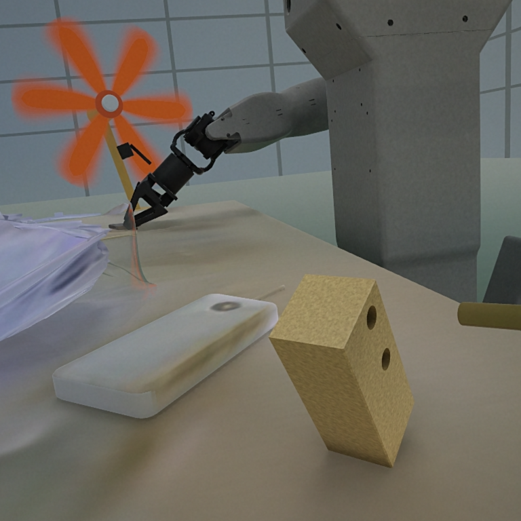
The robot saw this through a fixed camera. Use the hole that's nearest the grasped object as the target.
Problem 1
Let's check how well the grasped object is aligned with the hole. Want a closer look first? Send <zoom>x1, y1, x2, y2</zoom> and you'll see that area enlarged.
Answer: <zoom>271, 230, 521, 480</zoom>
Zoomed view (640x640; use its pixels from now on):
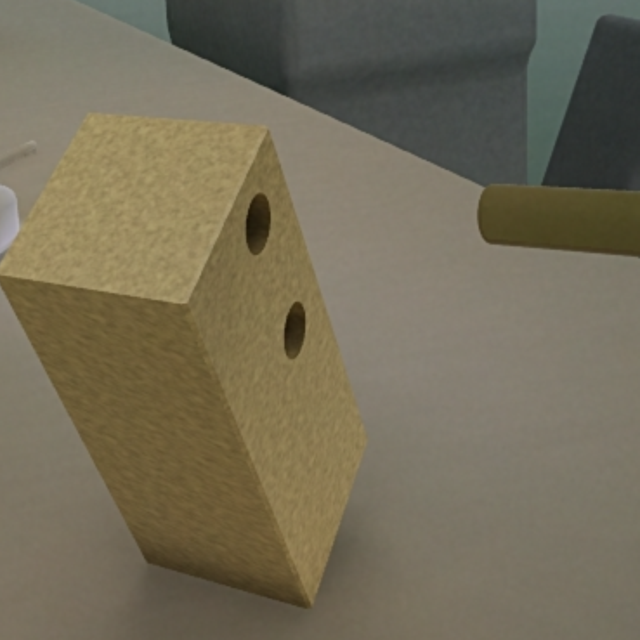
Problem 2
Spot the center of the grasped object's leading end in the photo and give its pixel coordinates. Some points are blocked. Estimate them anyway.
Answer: (489, 213)
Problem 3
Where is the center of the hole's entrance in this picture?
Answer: (258, 224)
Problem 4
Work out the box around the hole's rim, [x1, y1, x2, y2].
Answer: [245, 192, 270, 255]
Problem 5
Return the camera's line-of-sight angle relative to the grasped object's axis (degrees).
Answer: 66
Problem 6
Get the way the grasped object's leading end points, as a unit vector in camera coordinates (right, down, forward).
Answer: [-0.70, 0.01, 0.71]
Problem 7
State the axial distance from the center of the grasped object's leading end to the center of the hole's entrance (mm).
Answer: 29.7
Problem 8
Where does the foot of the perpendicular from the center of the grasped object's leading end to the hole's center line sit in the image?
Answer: (495, 252)
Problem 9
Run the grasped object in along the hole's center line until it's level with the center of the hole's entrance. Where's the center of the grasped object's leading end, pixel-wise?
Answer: (248, 189)
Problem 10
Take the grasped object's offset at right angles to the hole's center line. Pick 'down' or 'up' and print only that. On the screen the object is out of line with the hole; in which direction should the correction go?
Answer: down
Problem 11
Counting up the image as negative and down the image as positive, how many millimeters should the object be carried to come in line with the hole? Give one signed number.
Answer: +4.3 mm
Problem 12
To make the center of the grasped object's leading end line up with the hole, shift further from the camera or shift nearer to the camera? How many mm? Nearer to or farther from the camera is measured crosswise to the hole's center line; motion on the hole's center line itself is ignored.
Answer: 4.4 mm further
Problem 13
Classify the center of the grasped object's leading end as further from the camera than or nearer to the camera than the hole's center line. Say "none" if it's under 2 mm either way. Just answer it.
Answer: Nearer
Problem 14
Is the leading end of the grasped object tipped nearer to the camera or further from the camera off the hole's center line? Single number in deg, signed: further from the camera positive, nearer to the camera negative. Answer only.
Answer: 11
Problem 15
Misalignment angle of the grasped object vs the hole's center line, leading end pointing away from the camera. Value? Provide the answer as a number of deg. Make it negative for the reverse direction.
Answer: 11
